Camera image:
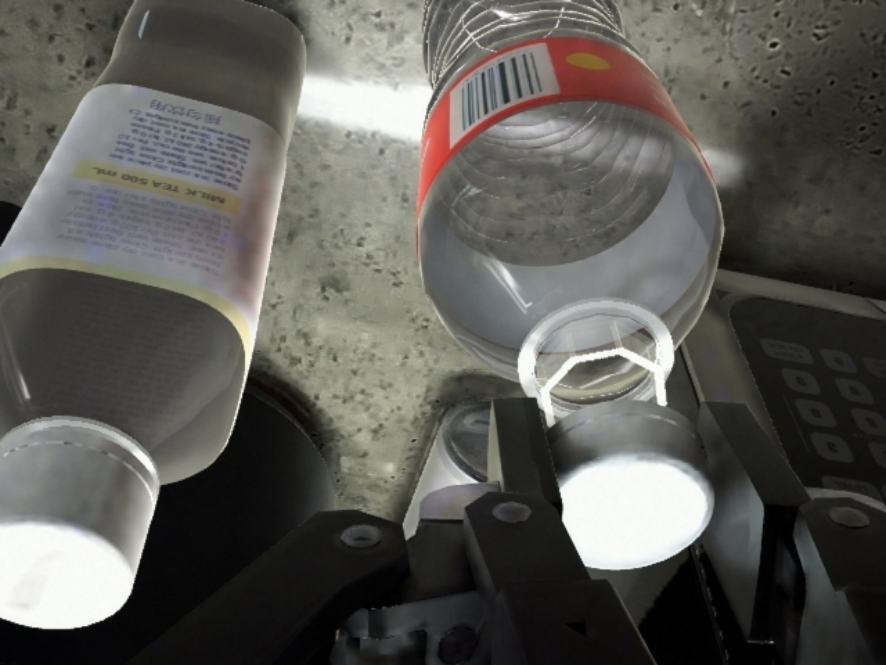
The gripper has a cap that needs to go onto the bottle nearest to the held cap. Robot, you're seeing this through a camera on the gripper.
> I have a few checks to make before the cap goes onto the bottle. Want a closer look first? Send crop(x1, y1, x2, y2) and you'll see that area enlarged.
crop(440, 280, 760, 600)
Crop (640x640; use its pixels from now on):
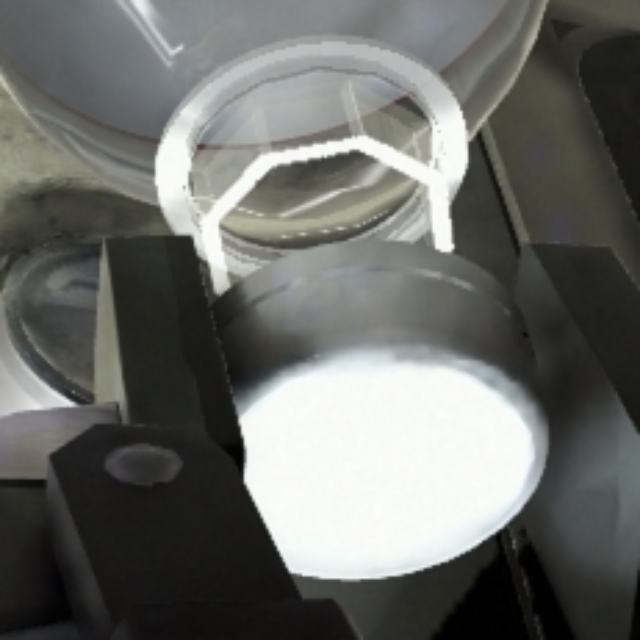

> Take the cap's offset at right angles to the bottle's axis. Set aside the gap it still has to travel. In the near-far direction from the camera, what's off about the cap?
It's too near the camera.

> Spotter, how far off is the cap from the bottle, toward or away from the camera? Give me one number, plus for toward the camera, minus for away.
+2.2 mm
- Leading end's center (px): x=352, y=365
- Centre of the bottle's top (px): x=328, y=236
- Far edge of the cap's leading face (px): x=379, y=479
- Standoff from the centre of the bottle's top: 0.0178 m
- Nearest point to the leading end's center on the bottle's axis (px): x=363, y=382
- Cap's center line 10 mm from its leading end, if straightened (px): x=373, y=458
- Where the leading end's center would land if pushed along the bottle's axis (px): x=317, y=220
